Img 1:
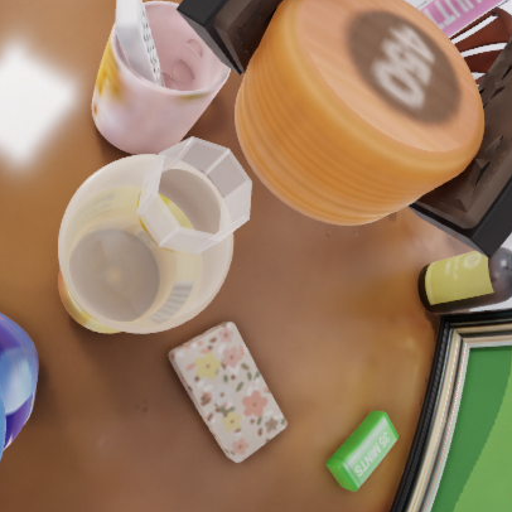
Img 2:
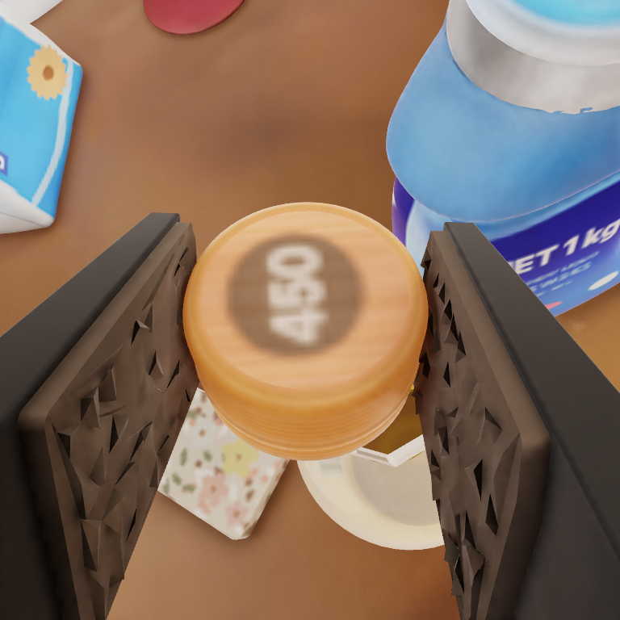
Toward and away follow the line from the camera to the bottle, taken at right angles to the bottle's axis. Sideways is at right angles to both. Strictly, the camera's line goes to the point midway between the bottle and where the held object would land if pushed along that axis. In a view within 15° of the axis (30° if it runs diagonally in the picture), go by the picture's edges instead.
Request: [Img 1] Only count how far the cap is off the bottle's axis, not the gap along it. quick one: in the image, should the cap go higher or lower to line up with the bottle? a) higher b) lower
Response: a
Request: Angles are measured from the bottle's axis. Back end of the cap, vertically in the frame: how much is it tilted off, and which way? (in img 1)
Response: 9°, up
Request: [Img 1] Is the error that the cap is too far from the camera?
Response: Yes
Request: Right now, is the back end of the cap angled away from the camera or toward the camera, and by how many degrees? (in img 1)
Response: Toward the camera, 13 degrees
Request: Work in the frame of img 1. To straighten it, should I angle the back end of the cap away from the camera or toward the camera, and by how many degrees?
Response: Away from the camera, 13 degrees
